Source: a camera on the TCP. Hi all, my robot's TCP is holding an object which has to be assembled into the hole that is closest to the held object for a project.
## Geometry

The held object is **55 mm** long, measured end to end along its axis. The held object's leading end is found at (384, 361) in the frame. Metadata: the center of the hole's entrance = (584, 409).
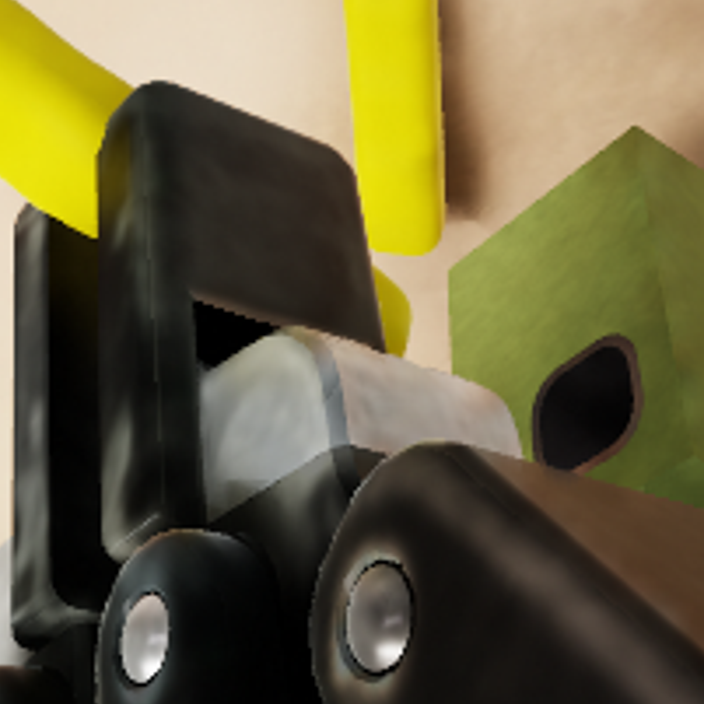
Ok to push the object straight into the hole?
Not yet. Swing the object's back end 7° toward the bottom of the picture and 8° toward the viewer, pivoting on its leading end. Shift the object 5 mm toward the top of the picture and 2 mm away from the viewer. Then slide it straight in.
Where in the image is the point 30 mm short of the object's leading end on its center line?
(104, 161)
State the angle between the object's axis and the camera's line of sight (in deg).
68°
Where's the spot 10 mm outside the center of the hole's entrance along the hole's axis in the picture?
(506, 366)
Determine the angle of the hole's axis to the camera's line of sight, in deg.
52°
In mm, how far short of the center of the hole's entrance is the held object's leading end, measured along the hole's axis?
23 mm
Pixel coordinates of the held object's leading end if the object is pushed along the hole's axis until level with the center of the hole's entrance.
(574, 461)
